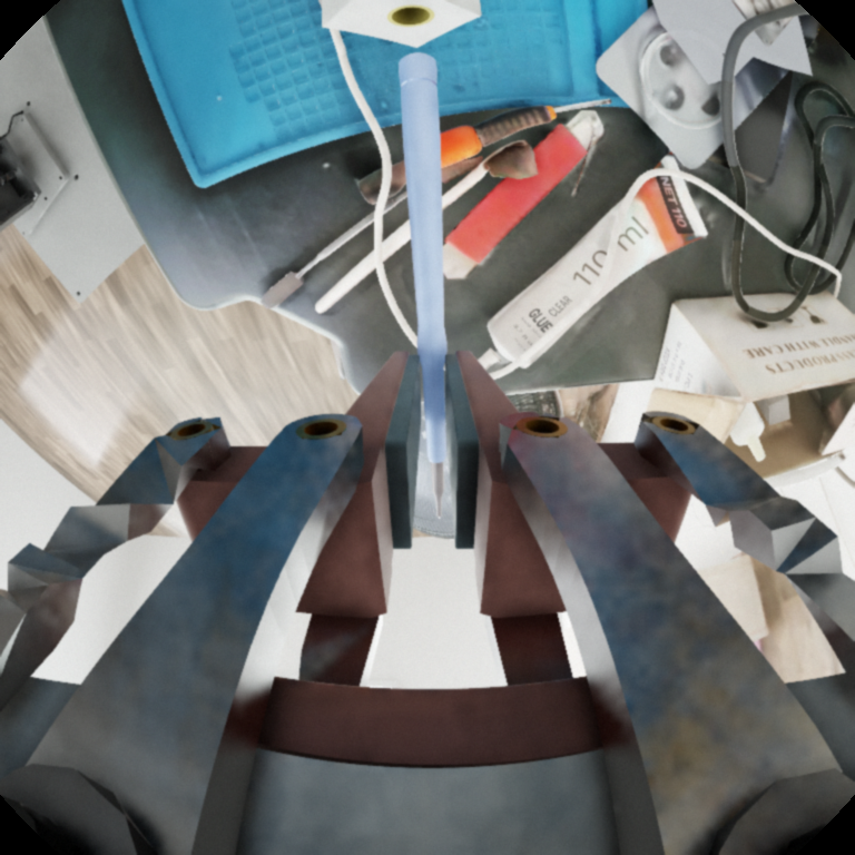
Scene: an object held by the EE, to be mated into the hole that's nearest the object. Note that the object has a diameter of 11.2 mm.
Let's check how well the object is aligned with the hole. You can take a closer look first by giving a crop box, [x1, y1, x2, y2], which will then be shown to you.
[320, 0, 560, 240]
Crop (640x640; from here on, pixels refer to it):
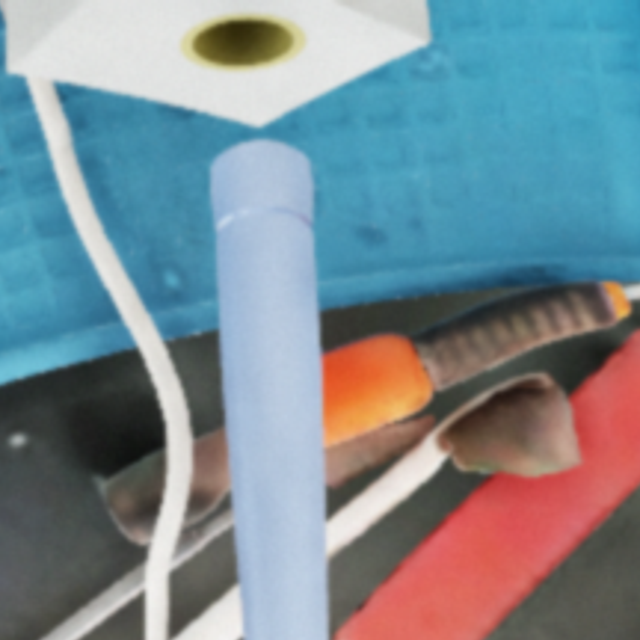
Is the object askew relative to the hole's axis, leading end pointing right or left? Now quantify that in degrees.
0°
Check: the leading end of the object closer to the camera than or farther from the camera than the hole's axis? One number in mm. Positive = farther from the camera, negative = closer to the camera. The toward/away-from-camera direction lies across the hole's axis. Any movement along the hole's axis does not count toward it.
-3.2
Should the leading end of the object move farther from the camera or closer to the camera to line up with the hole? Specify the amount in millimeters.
Farther, 3.2 mm
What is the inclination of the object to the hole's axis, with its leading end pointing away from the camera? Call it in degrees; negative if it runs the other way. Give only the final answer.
8
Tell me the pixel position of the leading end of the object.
(260, 159)
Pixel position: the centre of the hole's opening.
(243, 43)
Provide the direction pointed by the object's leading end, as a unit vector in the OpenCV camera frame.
[-0.05, -0.94, -0.33]
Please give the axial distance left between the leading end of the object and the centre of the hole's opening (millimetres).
20.2 mm
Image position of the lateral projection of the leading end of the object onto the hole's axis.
(251, 171)
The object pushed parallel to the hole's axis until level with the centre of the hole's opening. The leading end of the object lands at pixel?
(250, 29)
